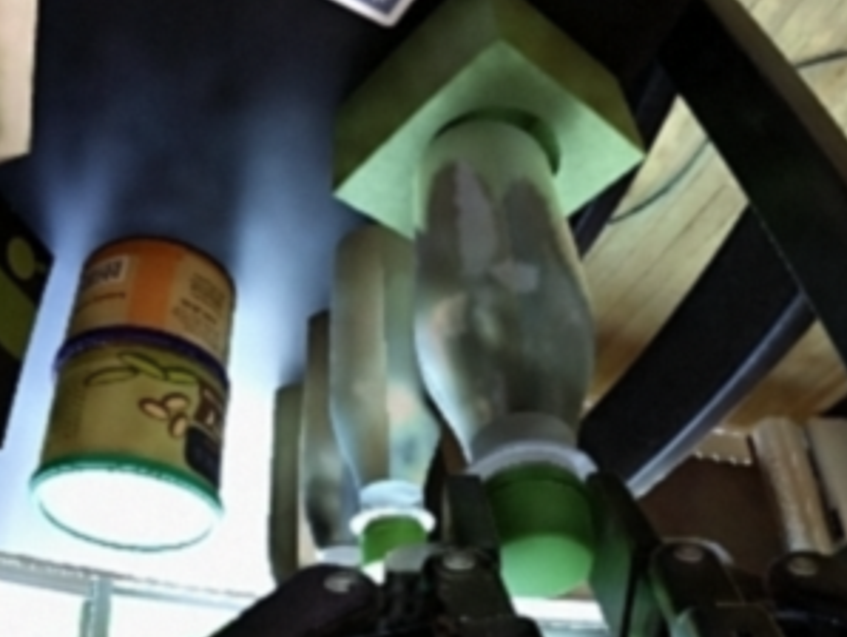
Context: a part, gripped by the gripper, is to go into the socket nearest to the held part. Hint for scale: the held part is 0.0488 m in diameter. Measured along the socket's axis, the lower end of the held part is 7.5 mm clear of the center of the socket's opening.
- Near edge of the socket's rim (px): (483, 107)
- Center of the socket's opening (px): (492, 162)
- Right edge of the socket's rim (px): (561, 151)
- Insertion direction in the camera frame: [-0.07, -0.79, 0.61]
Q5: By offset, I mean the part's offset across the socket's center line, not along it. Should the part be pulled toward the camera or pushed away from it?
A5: pulled
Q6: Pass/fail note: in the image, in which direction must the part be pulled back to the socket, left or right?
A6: Right
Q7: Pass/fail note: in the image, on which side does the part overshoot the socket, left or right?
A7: Left
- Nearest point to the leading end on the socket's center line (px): (495, 175)
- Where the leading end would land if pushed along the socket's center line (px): (480, 169)
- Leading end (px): (482, 183)
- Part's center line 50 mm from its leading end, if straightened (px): (500, 288)
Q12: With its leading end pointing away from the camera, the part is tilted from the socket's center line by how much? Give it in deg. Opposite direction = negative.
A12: 14.2
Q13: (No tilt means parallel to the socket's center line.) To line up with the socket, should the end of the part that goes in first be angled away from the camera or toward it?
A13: toward
